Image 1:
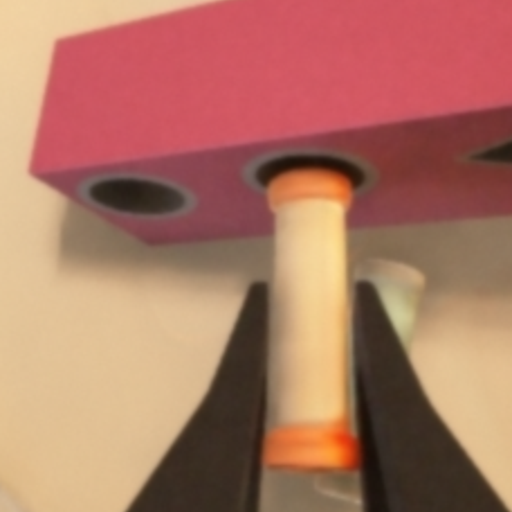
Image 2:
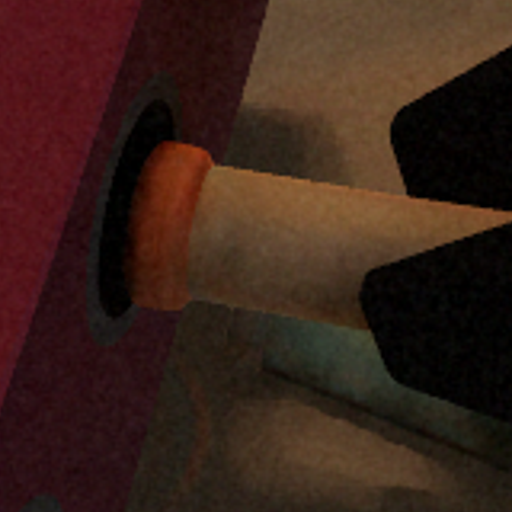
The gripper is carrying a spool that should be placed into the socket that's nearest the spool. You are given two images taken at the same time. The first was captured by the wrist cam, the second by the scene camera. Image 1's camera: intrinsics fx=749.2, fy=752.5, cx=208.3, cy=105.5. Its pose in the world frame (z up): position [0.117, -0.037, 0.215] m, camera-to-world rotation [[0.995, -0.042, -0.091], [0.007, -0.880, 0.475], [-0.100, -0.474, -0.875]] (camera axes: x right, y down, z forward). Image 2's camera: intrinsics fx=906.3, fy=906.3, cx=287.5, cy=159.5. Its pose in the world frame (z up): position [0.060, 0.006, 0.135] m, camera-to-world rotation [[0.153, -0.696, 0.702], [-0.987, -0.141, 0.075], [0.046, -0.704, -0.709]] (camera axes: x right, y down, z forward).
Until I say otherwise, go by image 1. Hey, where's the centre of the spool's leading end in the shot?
(309, 183)
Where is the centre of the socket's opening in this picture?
(309, 177)
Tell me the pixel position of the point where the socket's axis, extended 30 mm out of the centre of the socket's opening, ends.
(306, 313)
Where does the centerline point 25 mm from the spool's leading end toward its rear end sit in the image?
(310, 293)
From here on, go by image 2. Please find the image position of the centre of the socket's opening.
(140, 208)
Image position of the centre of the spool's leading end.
(146, 221)
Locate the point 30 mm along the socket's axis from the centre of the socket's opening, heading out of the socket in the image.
(410, 265)
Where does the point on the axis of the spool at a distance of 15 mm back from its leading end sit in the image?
(278, 243)
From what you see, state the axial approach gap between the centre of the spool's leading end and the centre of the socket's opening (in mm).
0.6
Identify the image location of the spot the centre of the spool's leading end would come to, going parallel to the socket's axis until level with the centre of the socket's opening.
(141, 220)
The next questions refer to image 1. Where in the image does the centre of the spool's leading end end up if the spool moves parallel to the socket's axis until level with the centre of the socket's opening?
(309, 180)
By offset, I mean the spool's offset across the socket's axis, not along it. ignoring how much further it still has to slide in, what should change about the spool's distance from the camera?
make it closer
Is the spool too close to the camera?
No.
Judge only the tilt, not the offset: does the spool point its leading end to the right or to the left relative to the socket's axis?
left
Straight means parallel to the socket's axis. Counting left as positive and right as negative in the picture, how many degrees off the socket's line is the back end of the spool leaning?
-1.5°
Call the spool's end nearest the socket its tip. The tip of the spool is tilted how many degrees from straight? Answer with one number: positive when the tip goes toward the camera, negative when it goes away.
-2.0°
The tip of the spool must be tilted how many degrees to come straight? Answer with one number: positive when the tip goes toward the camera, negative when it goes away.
+2.0°
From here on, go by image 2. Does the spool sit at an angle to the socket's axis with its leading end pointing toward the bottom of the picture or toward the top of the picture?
down
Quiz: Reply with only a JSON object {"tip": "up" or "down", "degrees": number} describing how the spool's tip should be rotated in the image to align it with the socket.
{"tip": "up", "degrees": 2.4}
